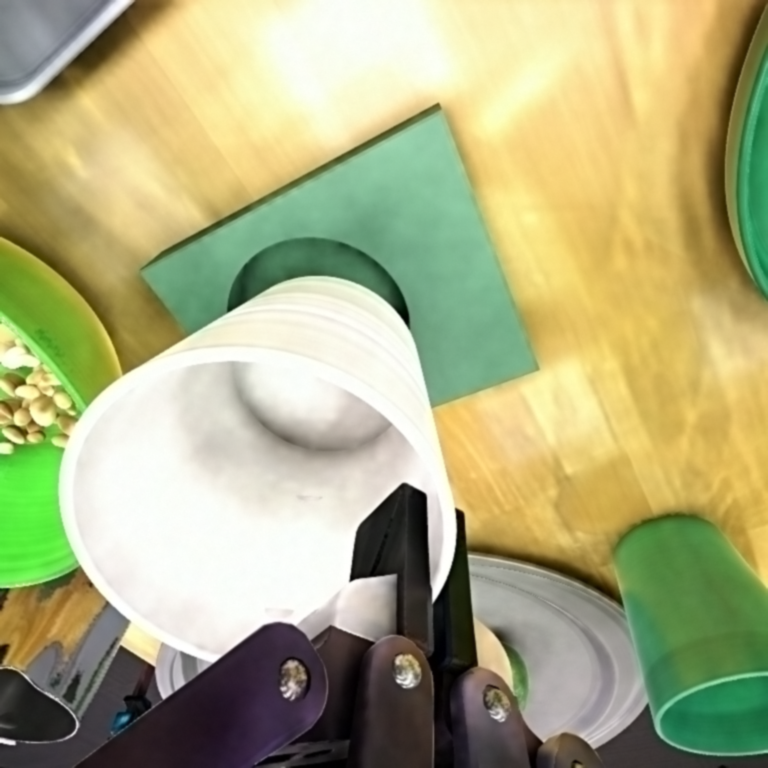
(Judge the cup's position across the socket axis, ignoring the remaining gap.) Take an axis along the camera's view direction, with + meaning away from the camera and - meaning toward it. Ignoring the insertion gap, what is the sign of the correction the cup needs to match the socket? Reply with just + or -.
-
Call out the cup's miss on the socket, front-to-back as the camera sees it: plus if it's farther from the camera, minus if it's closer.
+2.0 mm
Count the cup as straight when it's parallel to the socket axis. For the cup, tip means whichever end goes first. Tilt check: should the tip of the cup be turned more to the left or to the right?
left
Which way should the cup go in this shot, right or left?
It should go left.
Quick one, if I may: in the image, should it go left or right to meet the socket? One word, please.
left
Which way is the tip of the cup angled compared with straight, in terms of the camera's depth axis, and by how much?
Away from the camera, 11°
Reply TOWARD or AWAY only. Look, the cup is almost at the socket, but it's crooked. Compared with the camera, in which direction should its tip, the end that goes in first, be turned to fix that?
TOWARD
